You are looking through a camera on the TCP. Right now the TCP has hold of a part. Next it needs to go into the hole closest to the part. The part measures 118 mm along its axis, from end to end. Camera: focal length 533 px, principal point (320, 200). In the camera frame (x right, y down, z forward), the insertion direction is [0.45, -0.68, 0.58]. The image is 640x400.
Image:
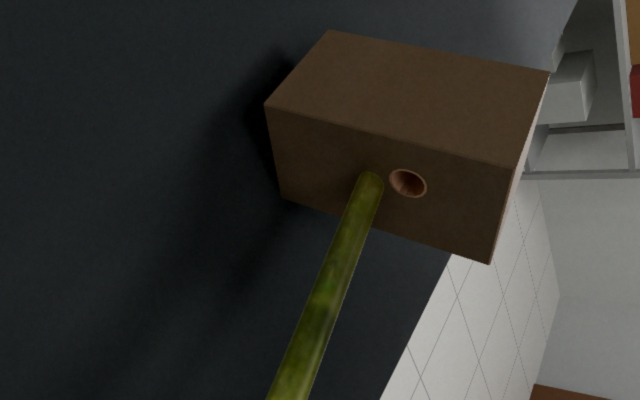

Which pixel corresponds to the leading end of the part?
(372, 180)

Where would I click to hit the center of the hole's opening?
(407, 183)

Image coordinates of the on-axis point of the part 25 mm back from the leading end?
(340, 252)

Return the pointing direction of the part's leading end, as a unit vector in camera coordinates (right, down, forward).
[0.36, -0.69, 0.63]

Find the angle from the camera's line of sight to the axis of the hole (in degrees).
48.5

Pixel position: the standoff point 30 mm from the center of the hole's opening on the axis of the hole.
(359, 274)

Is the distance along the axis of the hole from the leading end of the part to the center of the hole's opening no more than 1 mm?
Yes

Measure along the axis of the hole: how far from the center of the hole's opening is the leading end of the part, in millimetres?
0.5 mm

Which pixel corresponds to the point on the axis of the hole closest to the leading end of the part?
(407, 185)

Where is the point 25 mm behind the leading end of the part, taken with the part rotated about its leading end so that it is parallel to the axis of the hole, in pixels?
(330, 251)

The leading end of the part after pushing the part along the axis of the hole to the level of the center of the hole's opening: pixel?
(373, 179)

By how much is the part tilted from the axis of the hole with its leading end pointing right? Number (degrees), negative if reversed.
-4.9

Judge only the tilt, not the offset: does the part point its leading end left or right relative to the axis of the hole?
Left

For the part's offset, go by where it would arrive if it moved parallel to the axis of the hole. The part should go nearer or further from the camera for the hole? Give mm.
Nearer, 5.0 mm.

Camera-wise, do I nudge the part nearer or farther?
nearer

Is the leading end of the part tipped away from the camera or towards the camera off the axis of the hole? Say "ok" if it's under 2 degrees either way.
Away

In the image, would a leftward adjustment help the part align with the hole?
No

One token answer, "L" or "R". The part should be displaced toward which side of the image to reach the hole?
R

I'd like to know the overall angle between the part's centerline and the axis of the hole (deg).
5.9
